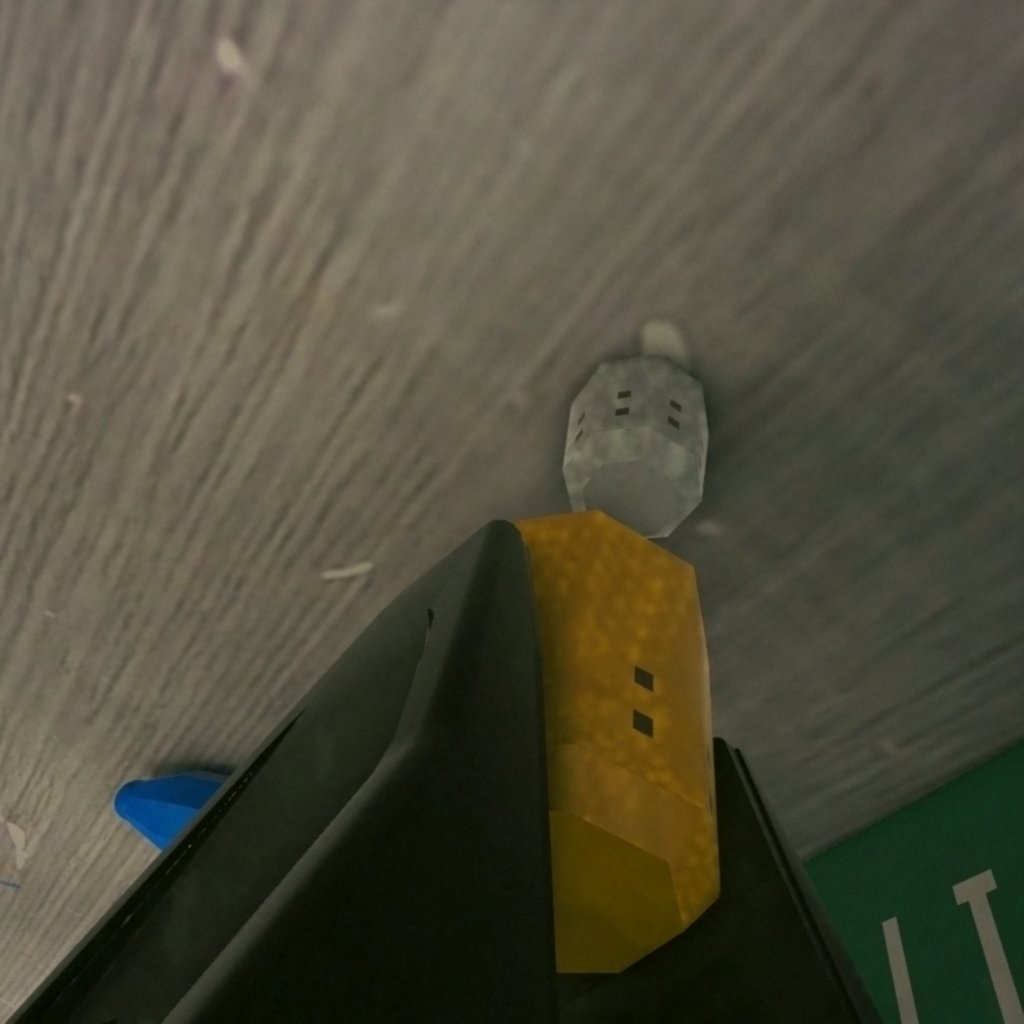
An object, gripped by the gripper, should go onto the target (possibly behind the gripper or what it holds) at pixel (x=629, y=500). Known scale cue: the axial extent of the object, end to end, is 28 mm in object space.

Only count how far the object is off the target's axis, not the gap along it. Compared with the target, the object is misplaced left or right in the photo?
Left

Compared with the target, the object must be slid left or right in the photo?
Right

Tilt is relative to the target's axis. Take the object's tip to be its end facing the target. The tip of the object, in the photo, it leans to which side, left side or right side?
left

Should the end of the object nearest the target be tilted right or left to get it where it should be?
right

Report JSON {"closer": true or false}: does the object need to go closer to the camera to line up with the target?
{"closer": true}

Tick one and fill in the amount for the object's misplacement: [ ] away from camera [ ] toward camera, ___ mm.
Away from camera, 2 mm

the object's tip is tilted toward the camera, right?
no
